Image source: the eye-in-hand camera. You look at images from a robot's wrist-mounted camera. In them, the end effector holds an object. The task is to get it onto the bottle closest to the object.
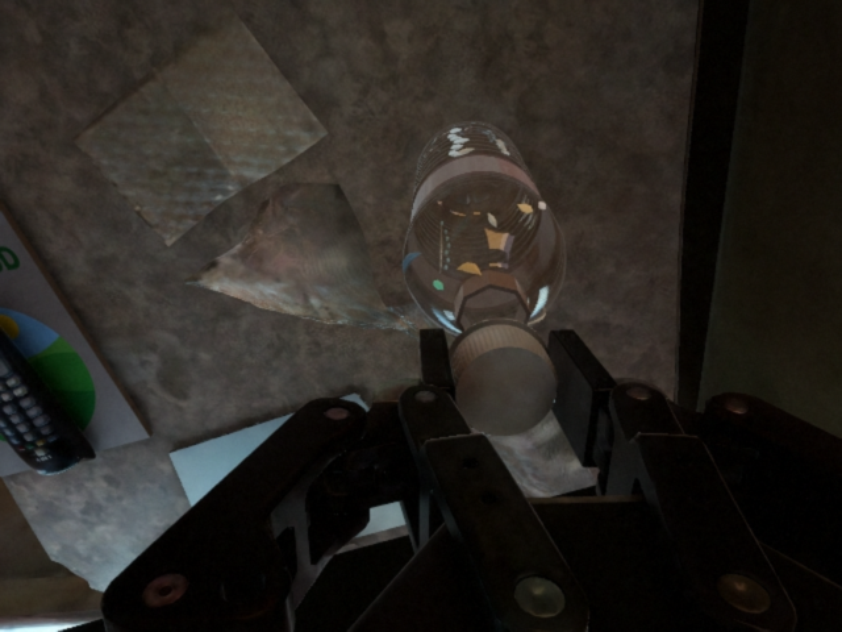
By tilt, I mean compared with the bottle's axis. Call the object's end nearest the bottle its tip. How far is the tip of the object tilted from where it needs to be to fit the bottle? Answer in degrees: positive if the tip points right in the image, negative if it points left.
-6°
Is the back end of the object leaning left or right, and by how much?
Right, 6°
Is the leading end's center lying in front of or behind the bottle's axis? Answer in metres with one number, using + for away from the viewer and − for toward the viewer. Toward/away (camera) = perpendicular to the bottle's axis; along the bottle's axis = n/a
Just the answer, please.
0.003
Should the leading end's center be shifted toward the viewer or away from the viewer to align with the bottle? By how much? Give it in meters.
0.003 m toward
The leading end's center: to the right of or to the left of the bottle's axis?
left
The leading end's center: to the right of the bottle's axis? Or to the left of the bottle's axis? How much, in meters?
0.001 m left
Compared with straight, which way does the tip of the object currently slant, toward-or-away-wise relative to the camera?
Away from the camera
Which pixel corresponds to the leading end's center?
[496, 366]
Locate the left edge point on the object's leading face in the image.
[444, 376]
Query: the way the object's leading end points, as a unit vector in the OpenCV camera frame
[-0.04, -0.36, 0.93]
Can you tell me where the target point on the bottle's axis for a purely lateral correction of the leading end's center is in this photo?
[499, 358]
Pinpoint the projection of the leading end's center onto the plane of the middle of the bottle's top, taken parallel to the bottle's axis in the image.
[490, 325]
